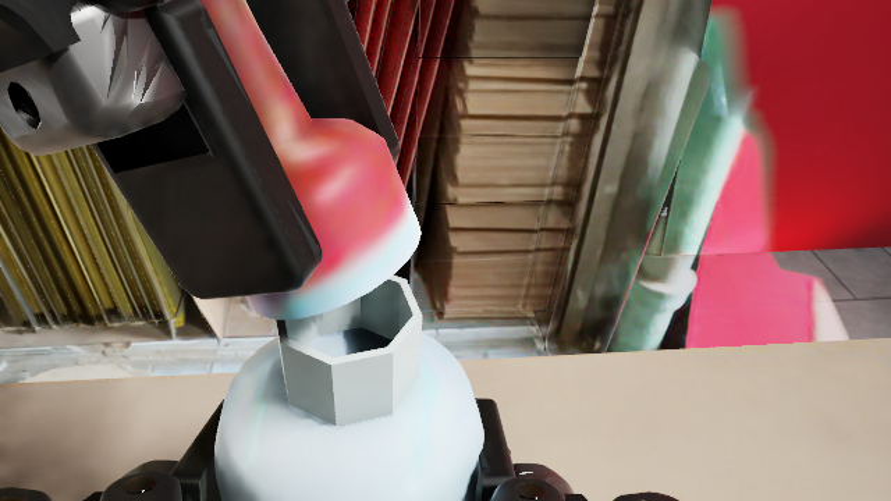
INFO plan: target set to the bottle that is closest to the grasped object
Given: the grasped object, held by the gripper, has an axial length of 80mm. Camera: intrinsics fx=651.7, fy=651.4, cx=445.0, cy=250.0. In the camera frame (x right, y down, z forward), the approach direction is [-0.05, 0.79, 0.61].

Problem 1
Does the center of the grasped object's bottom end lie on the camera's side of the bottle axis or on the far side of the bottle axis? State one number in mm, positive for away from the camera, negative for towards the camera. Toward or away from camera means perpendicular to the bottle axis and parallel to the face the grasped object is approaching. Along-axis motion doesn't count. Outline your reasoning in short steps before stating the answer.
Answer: Leading end at (335, 260), bottle at (346, 308)
Gap along the axis ≈ 7.8 mm
Pushed straight on, it lands at (338, 295)
Its miss has a component of 13.4 px away from the camera
Scale that way ≈ 3.87 px/mm
Offset = 13.4 / 3.87 = 3.5 mm
Final answer: 3.5

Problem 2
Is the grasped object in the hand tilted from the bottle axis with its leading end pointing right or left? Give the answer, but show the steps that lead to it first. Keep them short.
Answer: Leading end at (335, 260)
30 mm back along its center line: (255, 93)
If it were straight, that would be at (324, 93)
The difference has a component of 71.5 px left
At about 7.16 px/mm, that's 71.5 / 7.16 = 10.0 mm
Its upper end leans asin(10.0 / 30) = 19° that way, so its leading end points right
Final answer: Right

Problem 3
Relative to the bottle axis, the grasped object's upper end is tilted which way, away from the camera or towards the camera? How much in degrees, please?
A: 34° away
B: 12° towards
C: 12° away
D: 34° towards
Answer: C

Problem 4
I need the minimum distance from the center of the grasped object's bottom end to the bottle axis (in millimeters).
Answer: 3.7 mm
